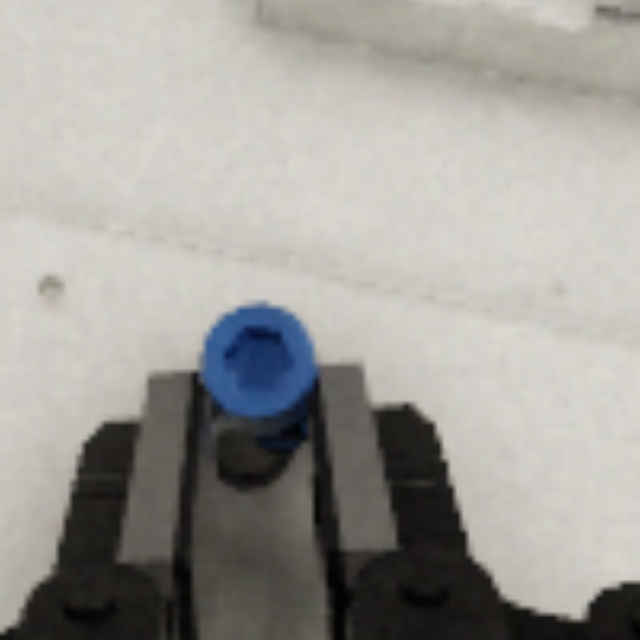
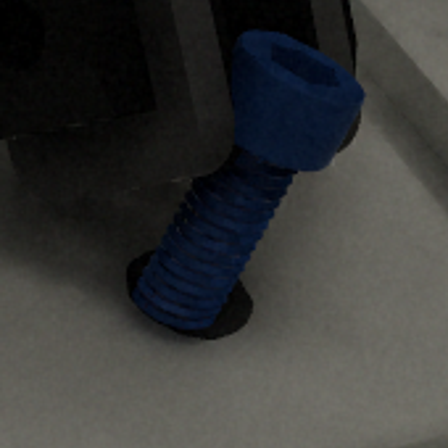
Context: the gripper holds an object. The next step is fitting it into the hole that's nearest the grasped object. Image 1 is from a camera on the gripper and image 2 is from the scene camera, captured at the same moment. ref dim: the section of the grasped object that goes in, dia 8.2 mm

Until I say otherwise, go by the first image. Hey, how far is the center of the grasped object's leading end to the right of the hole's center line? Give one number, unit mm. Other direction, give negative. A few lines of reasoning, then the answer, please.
Bottom at [280, 421], hole at [246, 437]
Gap along the axis ≈ 1.2 mm
Pushed straight in, it lands at [279, 424]
Its miss has a component of 27.7 px right
Scale that way ≈ 8.01 px/mm
Offset = 27.7 / 8.01 = 3.5 mm
Final answer: 3.5
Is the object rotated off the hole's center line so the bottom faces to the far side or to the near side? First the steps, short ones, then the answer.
Bottom at [280, 421]
20 mm back along its center line: [262, 378]
If it were straight, that would be at [299, 364]
The difference has a component of 24.1 px to the near side
At about 8.45 px/mm, that's 24.1 / 8.45 = 2.9 mm
Its upper end leans asin(2.9 / 20) = 8° that way, so its bottom points to the far side
Final answer: far side
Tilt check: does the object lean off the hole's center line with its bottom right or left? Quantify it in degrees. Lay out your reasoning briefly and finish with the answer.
Bottom at [280, 421]
20 mm back along its center line: [262, 378]
If it were straight, that would be at [299, 364]
The difference has a component of 31.1 px left
At about 8.83 px/mm, that's 31.1 / 8.83 = 3.5 mm
Its upper end leans asin(3.5 / 20) = 10° that way, so its bottom points right
Final answer: 10° right
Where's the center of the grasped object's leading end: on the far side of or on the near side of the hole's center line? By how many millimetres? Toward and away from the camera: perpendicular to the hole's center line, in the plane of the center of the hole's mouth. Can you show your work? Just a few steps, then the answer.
The first image: bottom at [280, 421], hole at [246, 437]
The second image: bottom at [172, 307], hole at [190, 292]
Let g be the gap along the axis, d the offset away from the first image's camera, and s the offset to the right in the first image
s ≈ 3.5 mm
In the first image it looks 3.2 mm out along the axis: 0.31 g + 0.95 d - 0.03 s = 3.2
In the second image it looks -1.9 mm out along the axis: 0.78 g - 0.5 d - 0.38 s = -1.9
Solving: g = 1.2 mm, d = 3.1 mm
Final answer: 3.1 mm to the far side
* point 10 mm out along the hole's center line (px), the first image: [253, 411]
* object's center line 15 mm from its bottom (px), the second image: [242, 182]
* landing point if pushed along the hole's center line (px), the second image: [168, 315]
